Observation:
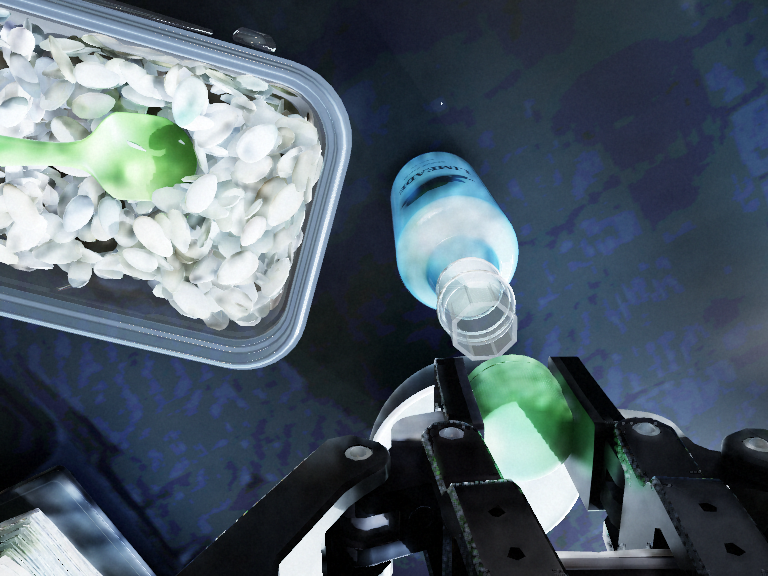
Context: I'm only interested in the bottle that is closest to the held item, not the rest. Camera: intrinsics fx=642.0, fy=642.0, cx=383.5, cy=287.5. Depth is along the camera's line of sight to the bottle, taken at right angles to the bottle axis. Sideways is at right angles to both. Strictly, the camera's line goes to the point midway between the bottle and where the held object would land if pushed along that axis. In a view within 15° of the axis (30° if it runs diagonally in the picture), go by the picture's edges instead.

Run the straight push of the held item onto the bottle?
No. Move the held item 3.6 mm toward the viewer. Then guide it straight on.
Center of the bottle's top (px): [484, 331]
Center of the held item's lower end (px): [508, 396]
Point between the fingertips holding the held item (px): [504, 391]
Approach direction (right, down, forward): [-0.02, -0.39, 0.92]
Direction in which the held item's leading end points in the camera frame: [-0.01, -0.40, 0.91]
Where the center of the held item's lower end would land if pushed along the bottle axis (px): [488, 341]
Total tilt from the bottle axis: 1°
